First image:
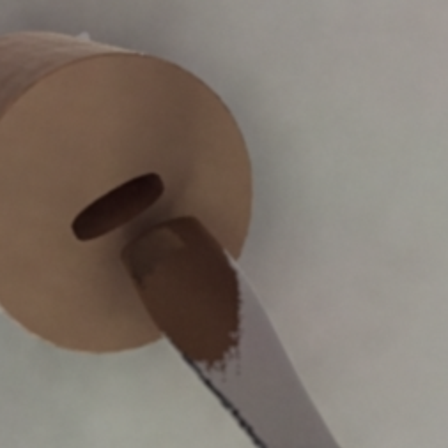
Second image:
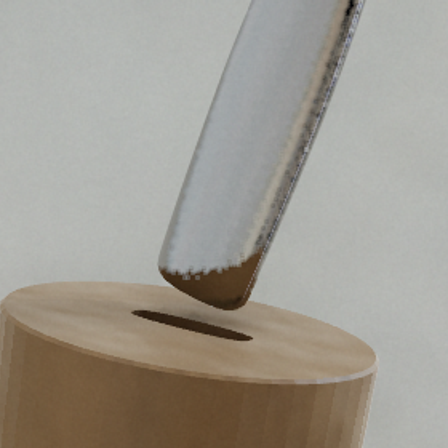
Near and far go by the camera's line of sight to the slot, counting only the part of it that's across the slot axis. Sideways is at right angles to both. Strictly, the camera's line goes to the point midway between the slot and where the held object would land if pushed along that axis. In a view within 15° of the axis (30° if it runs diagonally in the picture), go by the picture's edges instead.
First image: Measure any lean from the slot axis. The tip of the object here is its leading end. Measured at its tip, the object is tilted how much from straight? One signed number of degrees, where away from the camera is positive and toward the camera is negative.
+9°
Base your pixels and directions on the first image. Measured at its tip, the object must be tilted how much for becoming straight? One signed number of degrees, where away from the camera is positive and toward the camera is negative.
-9°
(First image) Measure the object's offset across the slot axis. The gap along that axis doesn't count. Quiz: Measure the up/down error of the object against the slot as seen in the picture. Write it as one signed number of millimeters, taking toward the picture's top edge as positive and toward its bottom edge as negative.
-2.0 mm
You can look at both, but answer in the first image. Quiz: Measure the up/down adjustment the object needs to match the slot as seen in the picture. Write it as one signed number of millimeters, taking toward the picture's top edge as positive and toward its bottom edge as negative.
+2.0 mm
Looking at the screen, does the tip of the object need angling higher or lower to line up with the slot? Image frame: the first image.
Lower
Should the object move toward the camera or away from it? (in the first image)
toward
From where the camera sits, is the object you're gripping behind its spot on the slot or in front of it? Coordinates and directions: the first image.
Behind
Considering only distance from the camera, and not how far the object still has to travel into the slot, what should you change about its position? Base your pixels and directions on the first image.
Move it closer to the camera
